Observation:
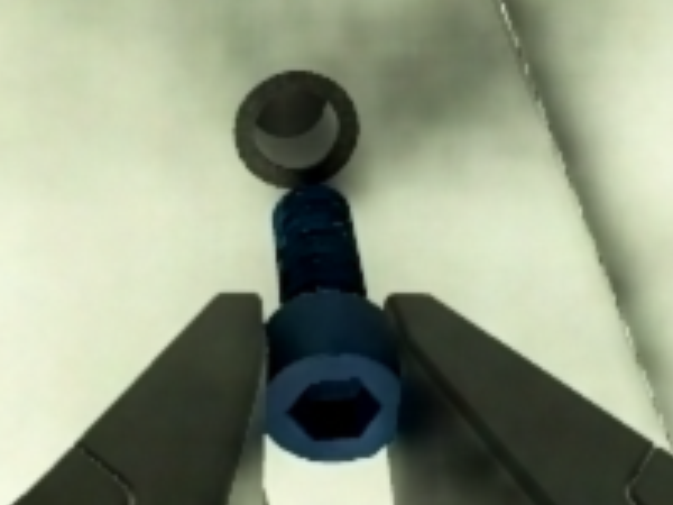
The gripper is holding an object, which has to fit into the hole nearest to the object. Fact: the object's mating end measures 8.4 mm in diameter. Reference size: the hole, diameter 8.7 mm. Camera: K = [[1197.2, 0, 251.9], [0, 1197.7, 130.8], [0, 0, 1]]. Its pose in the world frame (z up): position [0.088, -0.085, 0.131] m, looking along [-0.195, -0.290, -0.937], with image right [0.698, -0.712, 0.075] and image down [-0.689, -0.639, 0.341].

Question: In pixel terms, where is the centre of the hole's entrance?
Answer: (296, 131)

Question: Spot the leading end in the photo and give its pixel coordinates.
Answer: (311, 214)

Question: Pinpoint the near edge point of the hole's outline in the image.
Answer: (284, 92)

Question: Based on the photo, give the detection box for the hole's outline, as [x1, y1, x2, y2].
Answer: [253, 90, 337, 170]

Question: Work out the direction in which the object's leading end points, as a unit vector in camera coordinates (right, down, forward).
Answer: [-0.02, -0.50, 0.87]

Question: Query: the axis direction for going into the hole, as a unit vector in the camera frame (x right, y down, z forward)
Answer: [-0.08, -0.34, 0.94]

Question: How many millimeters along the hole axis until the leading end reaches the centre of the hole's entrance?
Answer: 2.1 mm

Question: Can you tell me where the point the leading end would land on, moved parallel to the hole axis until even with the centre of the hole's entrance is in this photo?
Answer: (308, 206)

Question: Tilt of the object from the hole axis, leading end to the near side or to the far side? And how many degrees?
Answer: Near side, 9 degrees

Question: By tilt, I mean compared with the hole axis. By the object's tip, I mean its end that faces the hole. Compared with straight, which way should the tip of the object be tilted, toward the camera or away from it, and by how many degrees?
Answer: Away from the camera, 9°

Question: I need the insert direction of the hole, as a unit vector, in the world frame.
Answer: [0.00, 0.00, -1.00]

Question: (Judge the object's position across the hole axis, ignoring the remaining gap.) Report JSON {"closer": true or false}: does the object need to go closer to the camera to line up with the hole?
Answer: {"closer": true}

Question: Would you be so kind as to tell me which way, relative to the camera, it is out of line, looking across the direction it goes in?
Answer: Away from the camera

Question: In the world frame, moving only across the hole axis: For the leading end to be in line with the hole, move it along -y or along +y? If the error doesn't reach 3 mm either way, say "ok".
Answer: +y
